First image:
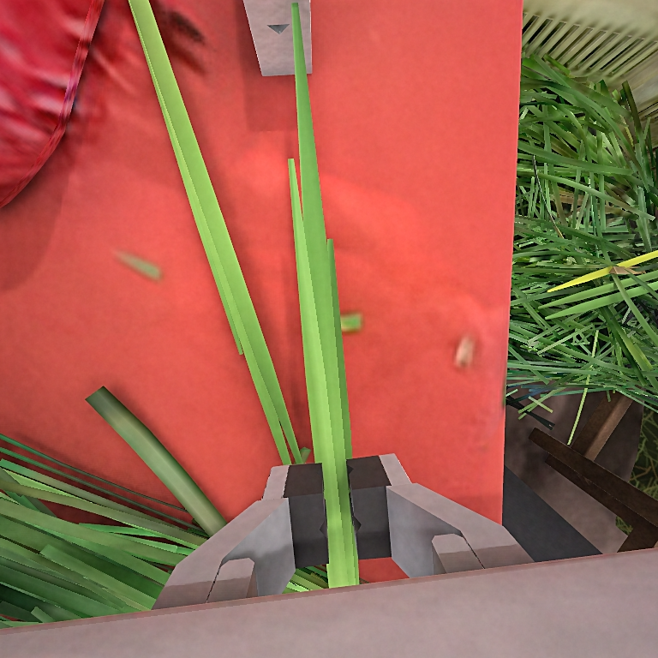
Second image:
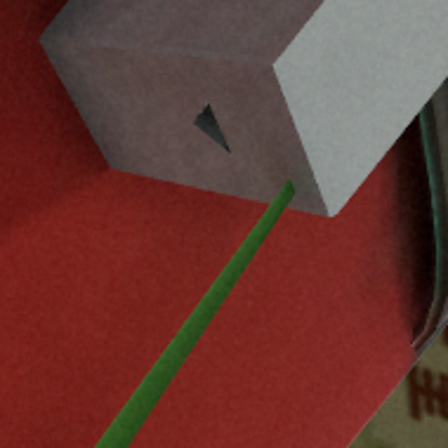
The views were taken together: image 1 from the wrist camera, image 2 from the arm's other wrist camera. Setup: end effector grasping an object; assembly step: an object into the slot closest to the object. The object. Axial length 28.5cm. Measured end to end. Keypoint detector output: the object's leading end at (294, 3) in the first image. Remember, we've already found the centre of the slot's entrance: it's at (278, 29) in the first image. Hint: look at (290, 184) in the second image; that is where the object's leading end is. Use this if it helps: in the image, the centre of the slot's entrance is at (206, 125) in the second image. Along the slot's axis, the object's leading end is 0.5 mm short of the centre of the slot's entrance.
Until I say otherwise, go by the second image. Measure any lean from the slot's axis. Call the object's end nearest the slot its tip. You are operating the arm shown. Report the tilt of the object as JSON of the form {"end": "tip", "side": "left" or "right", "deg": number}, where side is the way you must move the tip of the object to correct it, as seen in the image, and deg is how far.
{"end": "tip", "side": "right", "deg": 3}

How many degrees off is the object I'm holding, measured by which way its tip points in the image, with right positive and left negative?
-3°

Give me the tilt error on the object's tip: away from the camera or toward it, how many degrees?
Away from the camera, 3°

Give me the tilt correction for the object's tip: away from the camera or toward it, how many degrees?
Toward the camera, 3°

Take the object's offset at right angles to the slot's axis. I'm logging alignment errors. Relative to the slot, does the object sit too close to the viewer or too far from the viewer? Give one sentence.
It sits too close to the viewer.

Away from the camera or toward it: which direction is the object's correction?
Away from the camera.
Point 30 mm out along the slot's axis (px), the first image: (289, 137)
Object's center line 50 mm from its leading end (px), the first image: (310, 190)
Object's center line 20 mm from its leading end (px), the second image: (164, 365)
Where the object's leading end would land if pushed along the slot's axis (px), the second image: (294, 180)
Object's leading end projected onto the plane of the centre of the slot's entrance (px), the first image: (294, 1)

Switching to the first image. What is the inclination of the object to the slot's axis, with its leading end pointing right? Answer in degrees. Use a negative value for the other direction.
0

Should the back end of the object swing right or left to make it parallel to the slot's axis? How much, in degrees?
0 degrees

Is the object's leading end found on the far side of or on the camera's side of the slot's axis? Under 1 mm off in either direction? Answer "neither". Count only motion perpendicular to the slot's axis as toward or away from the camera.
Camera's side

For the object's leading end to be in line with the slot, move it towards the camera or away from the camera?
Away
